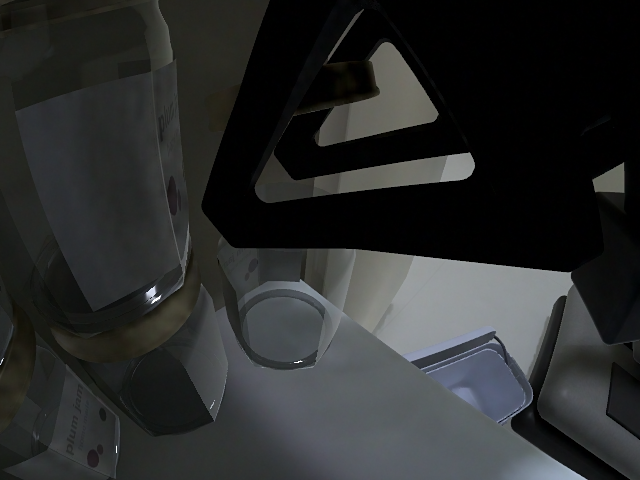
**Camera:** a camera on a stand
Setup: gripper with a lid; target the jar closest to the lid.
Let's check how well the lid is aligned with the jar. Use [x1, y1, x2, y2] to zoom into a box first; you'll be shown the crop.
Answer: [110, 0, 400, 290]
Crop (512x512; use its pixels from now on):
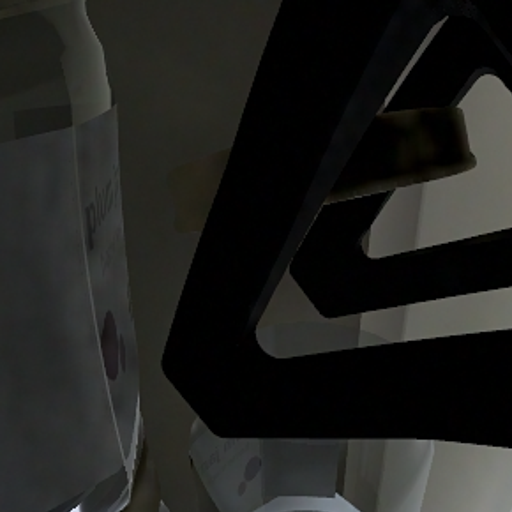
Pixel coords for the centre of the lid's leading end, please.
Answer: (324,191)
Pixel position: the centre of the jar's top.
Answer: (315,372)
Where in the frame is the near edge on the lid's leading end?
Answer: (313,207)
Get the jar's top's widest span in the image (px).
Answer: 220
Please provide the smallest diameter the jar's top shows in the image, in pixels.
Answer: 122
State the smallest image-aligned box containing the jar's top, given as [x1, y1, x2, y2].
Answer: [204, 321, 424, 444]
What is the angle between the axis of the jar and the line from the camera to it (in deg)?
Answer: 57
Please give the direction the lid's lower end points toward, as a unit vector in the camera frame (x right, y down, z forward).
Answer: [0.19, 0.86, 0.48]
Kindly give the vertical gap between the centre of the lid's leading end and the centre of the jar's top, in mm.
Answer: 34.0
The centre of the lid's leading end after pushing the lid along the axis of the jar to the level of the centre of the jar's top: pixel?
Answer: (313,371)
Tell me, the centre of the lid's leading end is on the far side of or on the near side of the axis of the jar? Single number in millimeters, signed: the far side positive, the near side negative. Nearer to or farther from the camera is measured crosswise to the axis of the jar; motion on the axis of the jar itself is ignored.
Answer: 0.3
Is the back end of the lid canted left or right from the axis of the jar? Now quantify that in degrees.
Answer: 16° left
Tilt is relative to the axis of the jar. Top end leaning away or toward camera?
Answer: away
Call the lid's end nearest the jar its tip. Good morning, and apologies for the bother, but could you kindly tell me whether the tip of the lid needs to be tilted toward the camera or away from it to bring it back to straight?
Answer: Away
